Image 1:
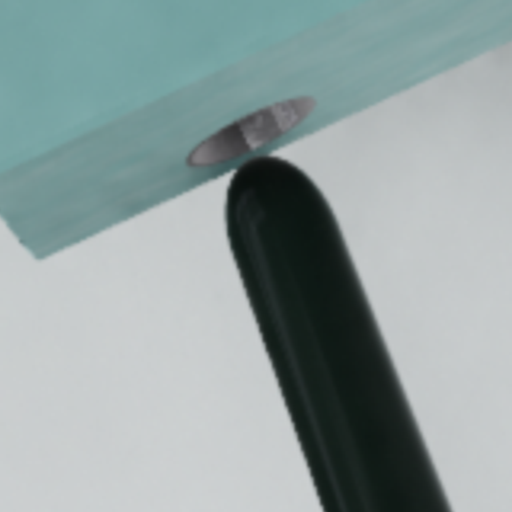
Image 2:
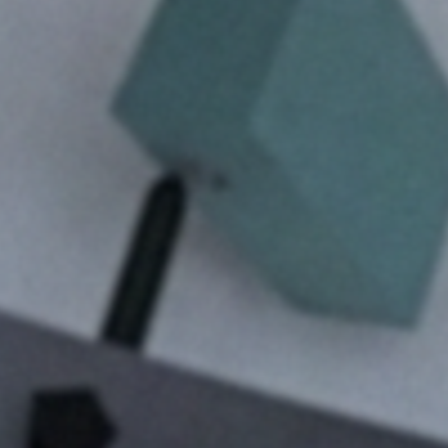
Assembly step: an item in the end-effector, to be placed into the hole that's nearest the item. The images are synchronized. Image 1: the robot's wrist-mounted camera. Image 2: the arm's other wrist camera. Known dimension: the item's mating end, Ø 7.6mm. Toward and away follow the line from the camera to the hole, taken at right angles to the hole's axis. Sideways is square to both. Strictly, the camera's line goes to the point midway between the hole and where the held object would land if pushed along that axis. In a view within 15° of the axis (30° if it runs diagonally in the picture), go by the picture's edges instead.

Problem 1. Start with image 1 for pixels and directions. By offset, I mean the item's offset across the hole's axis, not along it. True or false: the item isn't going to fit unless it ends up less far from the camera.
True
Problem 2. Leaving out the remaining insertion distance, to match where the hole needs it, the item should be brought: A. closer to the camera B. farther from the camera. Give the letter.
A
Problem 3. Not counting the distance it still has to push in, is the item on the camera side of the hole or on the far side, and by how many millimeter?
On the far side, 5.0 mm.
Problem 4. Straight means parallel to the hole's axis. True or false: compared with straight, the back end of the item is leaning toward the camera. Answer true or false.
true
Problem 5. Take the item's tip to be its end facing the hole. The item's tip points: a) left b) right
b
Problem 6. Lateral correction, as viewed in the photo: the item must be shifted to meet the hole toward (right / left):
Right
